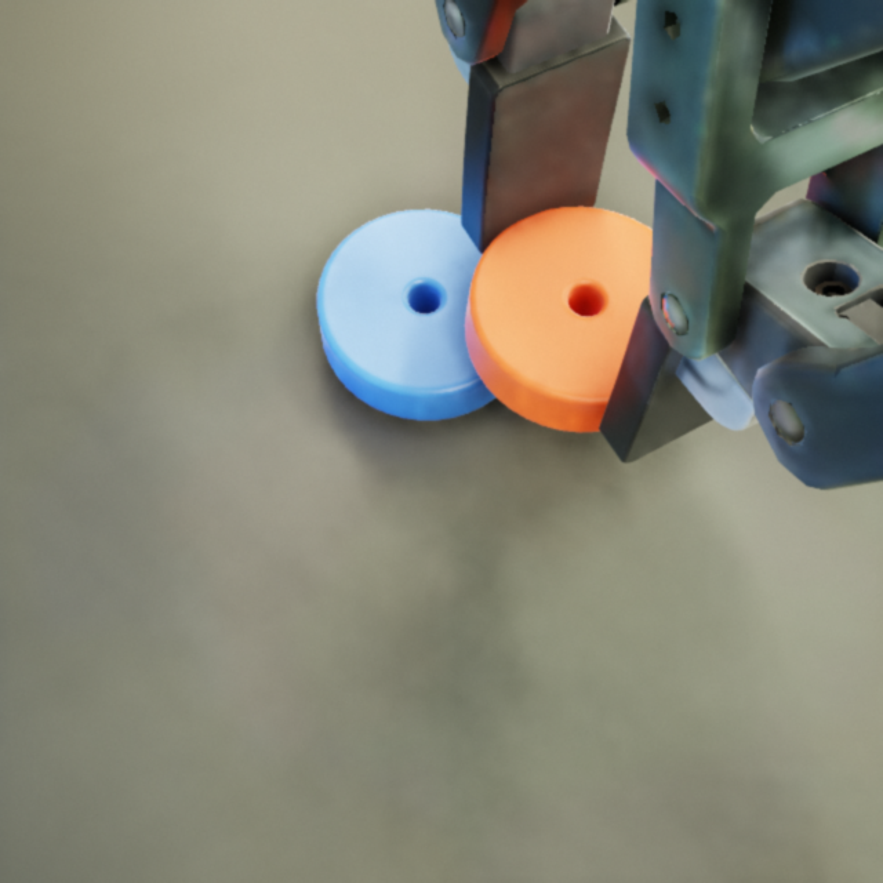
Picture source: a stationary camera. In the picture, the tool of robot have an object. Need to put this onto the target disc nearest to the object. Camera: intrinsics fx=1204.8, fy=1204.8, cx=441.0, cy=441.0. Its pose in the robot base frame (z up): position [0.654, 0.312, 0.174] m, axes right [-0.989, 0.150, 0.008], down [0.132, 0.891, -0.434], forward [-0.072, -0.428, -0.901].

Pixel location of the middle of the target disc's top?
(424, 297)
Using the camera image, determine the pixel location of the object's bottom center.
(574, 336)
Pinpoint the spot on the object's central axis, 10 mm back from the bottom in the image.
(585, 300)
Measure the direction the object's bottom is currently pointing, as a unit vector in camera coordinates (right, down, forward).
[-0.06, 0.46, 0.89]
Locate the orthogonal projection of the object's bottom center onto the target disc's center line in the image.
(424, 290)
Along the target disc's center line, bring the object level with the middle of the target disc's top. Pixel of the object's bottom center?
(573, 342)
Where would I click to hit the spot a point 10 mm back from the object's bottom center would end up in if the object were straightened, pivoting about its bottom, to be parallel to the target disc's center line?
(581, 301)
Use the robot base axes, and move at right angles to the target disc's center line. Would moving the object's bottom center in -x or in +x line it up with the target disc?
+x
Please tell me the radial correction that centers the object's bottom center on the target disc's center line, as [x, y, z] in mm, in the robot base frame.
[21.9, -11.7, 0.0]
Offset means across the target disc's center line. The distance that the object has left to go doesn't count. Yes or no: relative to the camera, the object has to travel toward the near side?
No
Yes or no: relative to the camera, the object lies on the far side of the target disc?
No
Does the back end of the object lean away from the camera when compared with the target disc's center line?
yes
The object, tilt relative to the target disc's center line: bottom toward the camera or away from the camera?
toward
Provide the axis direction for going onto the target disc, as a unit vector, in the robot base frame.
[0.00, 0.00, -1.00]
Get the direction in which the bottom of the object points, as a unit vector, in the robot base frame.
[0.06, 0.02, -1.00]
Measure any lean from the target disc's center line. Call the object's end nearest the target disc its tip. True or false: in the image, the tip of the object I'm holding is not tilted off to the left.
False
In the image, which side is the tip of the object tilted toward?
Left
